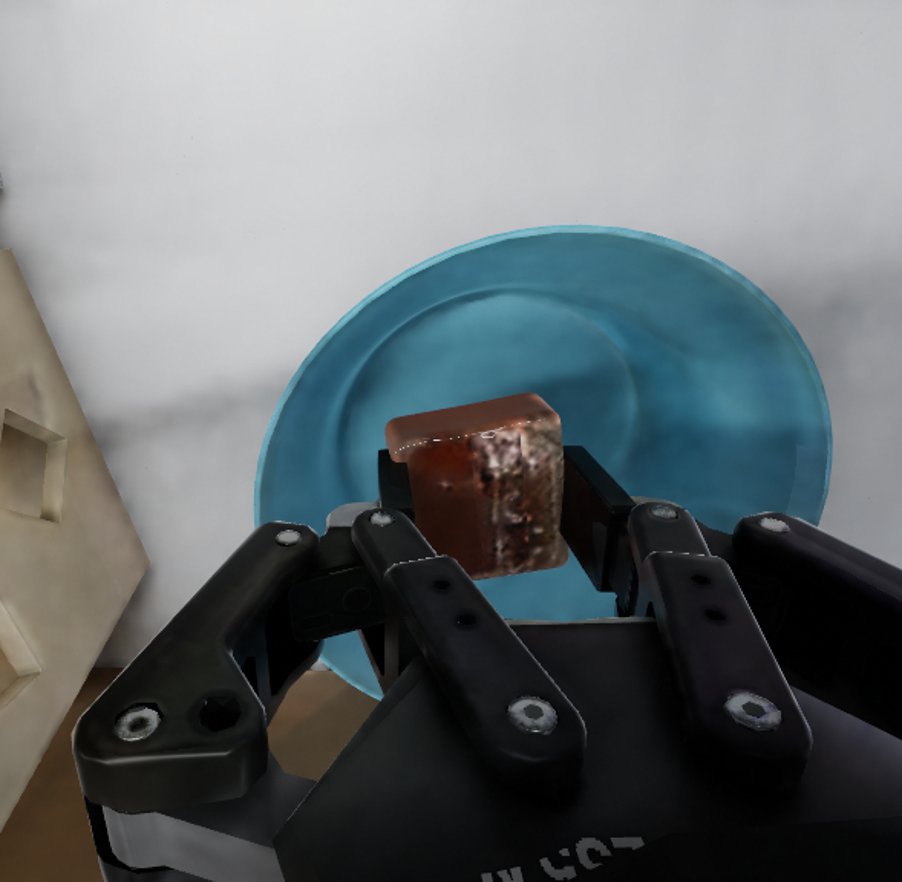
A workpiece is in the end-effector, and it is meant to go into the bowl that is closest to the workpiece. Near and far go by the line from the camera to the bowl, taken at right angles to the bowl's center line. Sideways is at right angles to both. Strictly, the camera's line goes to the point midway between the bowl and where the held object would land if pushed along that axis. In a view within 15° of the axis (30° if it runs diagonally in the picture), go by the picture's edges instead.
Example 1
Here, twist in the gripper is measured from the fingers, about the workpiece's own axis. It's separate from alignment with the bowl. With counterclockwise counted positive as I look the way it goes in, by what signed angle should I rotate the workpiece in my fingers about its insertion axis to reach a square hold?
-9°

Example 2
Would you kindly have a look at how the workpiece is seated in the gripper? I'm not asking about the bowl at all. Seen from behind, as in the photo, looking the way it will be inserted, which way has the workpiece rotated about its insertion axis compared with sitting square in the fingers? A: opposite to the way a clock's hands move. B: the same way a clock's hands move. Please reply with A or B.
A

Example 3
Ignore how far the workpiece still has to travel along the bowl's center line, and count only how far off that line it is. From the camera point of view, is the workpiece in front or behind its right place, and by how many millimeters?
In front, 29 mm

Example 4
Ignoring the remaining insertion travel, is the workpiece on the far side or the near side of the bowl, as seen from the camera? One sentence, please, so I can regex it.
It is on the near side.

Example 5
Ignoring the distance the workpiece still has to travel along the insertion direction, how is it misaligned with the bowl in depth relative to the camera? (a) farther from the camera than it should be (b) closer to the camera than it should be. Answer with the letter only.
b

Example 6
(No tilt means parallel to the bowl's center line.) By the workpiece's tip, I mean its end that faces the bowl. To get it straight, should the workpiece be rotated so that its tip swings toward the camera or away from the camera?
Toward the camera

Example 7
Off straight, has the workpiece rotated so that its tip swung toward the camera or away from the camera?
Away from the camera

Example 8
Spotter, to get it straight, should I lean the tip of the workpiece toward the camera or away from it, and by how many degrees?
Toward the camera, 3°

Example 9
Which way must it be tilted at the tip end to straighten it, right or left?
right

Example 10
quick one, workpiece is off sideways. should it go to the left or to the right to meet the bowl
to the right
